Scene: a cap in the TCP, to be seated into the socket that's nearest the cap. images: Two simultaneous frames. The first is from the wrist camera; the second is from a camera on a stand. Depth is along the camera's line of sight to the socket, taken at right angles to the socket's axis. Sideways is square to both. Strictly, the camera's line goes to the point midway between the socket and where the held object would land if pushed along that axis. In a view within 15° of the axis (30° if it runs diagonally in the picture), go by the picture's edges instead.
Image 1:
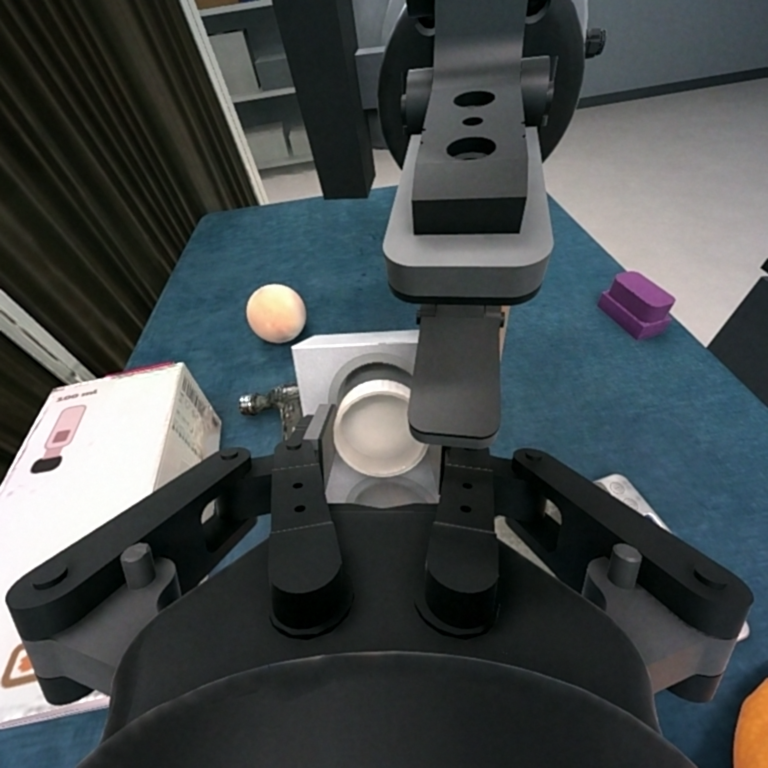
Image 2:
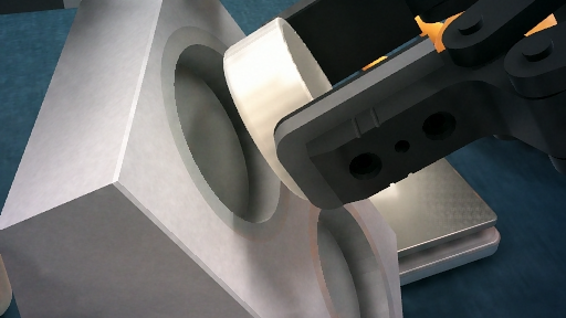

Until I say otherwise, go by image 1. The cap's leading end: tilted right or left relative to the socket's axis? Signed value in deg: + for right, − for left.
-11

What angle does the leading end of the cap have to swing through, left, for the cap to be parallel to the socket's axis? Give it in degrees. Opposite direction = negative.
-11

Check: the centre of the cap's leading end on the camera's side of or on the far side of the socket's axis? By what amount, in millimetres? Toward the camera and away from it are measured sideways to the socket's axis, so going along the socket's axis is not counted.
2 mm to the far side

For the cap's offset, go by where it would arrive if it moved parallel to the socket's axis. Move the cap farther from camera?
No

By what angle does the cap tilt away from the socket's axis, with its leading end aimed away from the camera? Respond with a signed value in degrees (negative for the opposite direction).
6
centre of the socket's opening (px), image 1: [381, 407]
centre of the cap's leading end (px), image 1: [381, 420]
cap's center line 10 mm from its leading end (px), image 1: [381, 429]
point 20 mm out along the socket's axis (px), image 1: [371, 424]
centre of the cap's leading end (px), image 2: [266, 126]
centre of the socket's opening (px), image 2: [231, 132]
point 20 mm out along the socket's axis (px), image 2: [306, 101]
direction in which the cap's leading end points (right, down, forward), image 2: [-0.85, 0.47, 0.22]
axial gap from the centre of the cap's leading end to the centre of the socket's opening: 7 mm
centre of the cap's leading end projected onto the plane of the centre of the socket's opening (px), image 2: [240, 137]
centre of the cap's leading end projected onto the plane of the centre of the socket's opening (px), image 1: [385, 414]
